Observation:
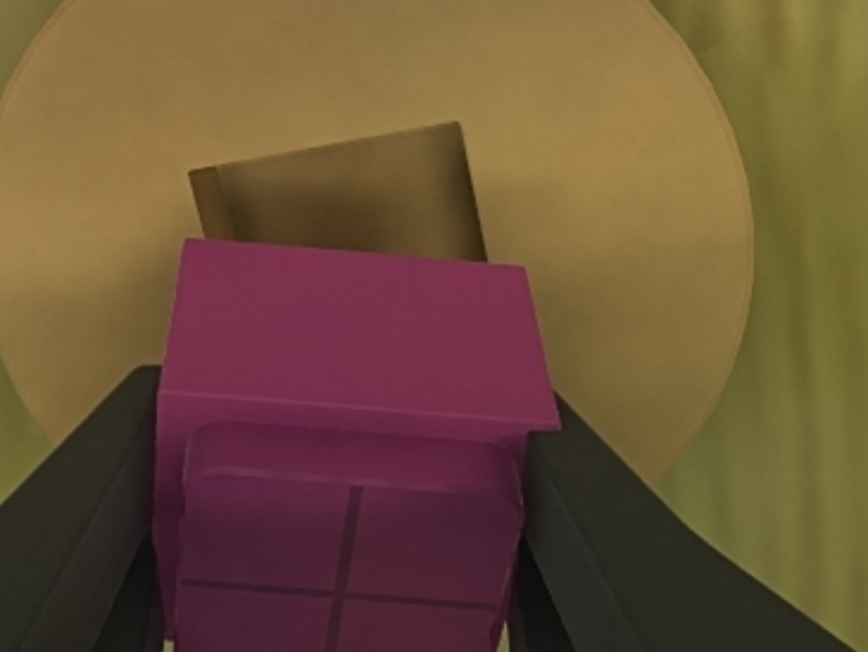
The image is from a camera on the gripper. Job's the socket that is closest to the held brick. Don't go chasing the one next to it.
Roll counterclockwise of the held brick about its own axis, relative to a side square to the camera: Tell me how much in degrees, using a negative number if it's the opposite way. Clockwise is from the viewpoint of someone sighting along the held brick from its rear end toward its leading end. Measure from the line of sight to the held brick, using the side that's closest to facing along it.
-6

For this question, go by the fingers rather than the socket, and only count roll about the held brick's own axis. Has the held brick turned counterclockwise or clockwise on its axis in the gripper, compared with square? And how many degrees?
Clockwise, 6 deg

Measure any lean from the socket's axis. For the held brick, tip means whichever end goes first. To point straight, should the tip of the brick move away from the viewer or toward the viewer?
away

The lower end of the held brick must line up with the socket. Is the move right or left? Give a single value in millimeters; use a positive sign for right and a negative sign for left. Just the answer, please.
0.0

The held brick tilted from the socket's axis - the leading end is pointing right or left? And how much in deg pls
Left, 5 deg

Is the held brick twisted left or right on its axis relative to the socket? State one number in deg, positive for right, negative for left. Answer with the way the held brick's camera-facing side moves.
+19

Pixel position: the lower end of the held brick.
(337, 377)

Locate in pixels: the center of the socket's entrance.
(350, 272)

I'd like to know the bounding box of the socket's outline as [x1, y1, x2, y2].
[186, 120, 510, 411]

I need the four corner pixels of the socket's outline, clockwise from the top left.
(186, 170), (459, 120), (510, 372), (250, 411)

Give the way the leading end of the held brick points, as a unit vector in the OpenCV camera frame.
[0.03, -0.51, 0.86]

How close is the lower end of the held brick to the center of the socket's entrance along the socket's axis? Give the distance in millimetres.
25.1 mm

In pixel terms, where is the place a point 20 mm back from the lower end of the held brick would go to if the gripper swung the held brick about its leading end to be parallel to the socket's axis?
(322, 501)

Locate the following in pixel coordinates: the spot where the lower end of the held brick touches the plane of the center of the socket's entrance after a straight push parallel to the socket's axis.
(350, 269)
